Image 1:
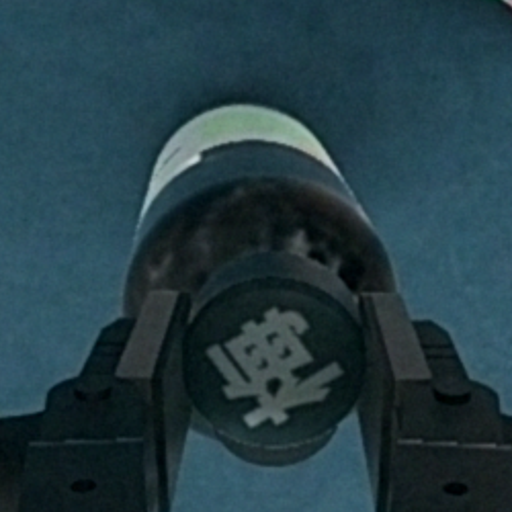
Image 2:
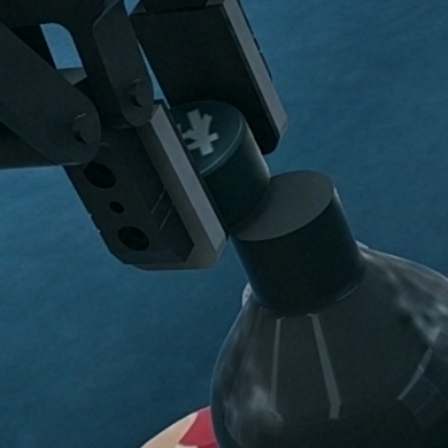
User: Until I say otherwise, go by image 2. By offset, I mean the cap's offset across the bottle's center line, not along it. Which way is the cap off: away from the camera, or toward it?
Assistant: away
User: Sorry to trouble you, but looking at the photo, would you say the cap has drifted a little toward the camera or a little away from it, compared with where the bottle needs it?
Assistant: away
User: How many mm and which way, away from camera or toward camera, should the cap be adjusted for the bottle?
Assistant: 9.2 mm toward the camera.
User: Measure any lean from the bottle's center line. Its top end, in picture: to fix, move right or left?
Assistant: right
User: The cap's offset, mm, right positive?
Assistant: -13.8 mm
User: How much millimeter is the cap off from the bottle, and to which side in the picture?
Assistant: 13.8 mm to the left
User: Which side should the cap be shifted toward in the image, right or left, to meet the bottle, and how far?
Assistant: Right, 13.8 mm
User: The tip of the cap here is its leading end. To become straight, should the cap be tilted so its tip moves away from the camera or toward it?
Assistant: It should be tilted so its tip moves toward the camera.
